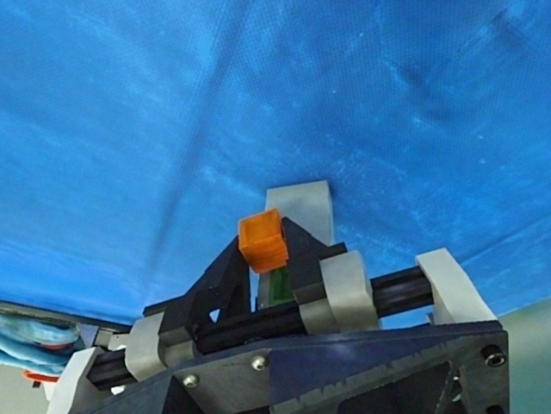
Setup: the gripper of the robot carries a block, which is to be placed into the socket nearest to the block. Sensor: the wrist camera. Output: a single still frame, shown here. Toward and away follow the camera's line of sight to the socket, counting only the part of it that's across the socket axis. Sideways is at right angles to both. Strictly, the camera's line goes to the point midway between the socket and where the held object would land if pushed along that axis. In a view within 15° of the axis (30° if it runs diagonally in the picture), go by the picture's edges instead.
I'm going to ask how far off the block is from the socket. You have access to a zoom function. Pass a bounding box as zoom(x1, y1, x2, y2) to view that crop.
zoom(180, 170, 330, 320)
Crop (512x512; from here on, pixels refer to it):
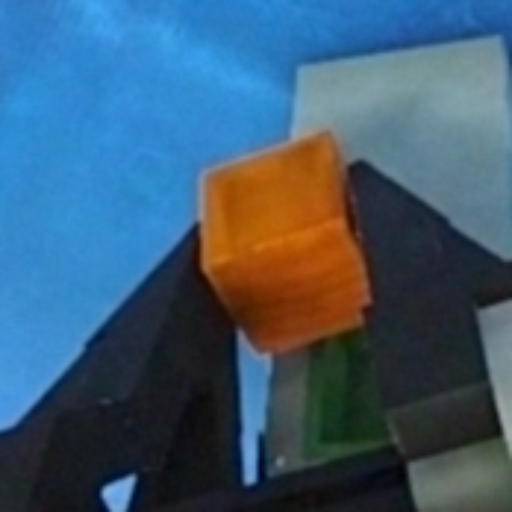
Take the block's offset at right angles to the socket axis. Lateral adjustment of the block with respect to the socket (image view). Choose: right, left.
Right
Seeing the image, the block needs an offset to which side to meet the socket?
The right
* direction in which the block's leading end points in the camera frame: [0.33, 0.74, 0.59]
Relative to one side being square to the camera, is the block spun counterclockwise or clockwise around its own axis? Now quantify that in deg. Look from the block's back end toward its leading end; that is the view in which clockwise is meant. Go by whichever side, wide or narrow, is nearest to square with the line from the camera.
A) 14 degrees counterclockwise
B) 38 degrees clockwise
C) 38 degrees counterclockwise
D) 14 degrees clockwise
D
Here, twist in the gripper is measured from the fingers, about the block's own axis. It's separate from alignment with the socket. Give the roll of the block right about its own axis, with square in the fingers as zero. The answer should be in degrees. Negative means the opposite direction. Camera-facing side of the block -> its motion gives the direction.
1
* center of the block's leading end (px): (317, 288)
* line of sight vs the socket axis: 31 degrees
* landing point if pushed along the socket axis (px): (333, 317)
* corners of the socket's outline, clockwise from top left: (327, 315), (463, 302), (467, 434), (318, 444)
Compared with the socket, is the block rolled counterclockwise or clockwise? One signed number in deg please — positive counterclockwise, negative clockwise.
12
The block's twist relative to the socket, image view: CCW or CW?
CCW
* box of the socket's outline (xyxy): [318, 302, 467, 444]
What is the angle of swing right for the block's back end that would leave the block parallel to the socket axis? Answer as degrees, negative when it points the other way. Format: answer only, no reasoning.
0
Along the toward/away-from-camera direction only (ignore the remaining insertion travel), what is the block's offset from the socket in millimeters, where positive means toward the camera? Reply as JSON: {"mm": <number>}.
{"mm": -16.3}
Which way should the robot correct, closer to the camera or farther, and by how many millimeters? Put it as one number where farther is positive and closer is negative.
-16.3 mm
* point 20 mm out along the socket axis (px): (365, 315)
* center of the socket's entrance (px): (393, 371)
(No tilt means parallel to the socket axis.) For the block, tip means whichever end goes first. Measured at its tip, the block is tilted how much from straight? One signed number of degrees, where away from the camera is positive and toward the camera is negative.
-10°
